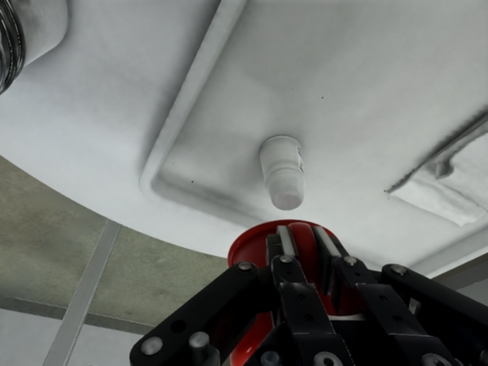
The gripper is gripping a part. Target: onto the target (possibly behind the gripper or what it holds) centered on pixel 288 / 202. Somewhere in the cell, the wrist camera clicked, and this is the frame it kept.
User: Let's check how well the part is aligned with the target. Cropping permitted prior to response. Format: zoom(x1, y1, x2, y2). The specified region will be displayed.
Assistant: zoom(220, 150, 370, 300)
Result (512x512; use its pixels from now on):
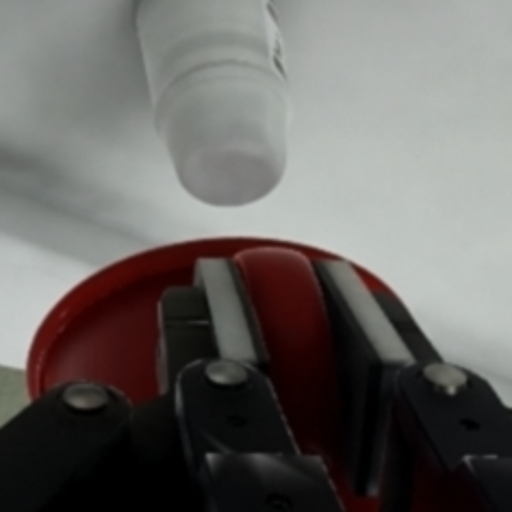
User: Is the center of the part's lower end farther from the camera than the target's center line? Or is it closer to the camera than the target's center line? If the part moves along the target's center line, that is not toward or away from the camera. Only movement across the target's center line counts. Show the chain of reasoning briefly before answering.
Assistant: Leading end at (219, 368), target at (233, 180)
Gap along the axis ≈ 42.6 mm
Pushed straight on, it lands at (203, 228)
Its miss has a component of 44.6 px farther from the camera
Scale that way ≈ 2.47 px/mm
Offset = 44.6 / 2.47 = 18.1 mm
So: farther
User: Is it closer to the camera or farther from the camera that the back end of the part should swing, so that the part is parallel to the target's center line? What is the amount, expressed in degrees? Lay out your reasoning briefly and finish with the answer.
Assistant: Leading end at (219, 368)
10 mm back along its center line: (224, 404)
If it were straight, that would be at (224, 407)
The difference has a component of 2.6 px closer to the camera
At about 2.2 px/mm, that's 2.6 / 2.2 = 1.2 mm
Its back end leans asin(1.2 / 10) = 7° that way, so its leading end points farther from the camera
So: farther, 7 degrees
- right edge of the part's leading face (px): (416, 347)
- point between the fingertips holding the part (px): (266, 313)
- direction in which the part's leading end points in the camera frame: [0.01, -0.60, 0.80]
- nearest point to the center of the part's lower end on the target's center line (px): (254, 322)
